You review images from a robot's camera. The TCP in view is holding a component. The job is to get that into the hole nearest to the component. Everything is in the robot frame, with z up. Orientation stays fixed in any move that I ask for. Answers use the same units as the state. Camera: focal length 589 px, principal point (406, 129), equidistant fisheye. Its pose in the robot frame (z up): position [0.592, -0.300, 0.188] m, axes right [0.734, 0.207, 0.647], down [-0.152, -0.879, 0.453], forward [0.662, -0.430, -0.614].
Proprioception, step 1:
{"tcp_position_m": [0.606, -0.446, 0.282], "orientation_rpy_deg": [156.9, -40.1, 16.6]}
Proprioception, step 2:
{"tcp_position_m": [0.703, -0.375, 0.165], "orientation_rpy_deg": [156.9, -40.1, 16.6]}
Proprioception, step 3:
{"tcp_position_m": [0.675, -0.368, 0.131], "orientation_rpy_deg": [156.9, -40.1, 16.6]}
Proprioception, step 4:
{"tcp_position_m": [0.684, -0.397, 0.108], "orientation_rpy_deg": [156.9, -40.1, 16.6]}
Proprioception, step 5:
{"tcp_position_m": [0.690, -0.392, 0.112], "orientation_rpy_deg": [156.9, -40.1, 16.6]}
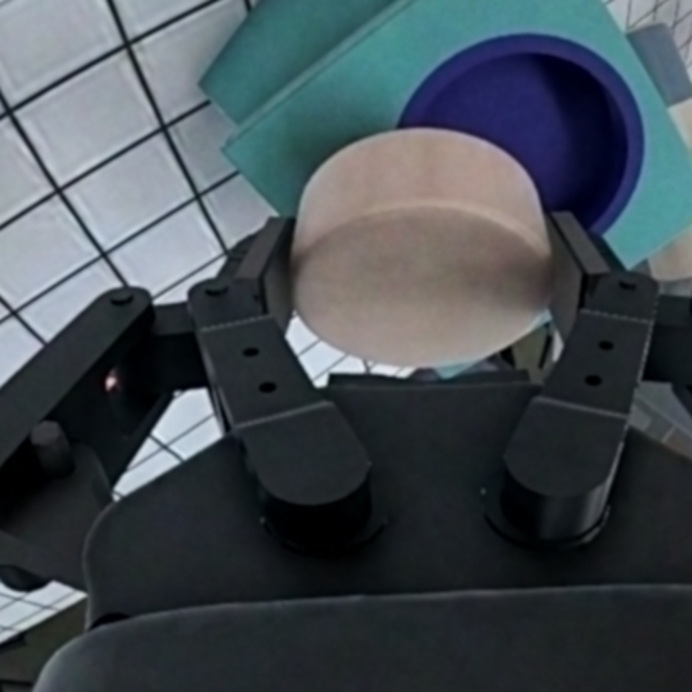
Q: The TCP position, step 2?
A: [0.703, -0.375, 0.165]

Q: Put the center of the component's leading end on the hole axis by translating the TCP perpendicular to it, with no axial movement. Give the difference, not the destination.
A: [0.022, 0.014, 0.018]
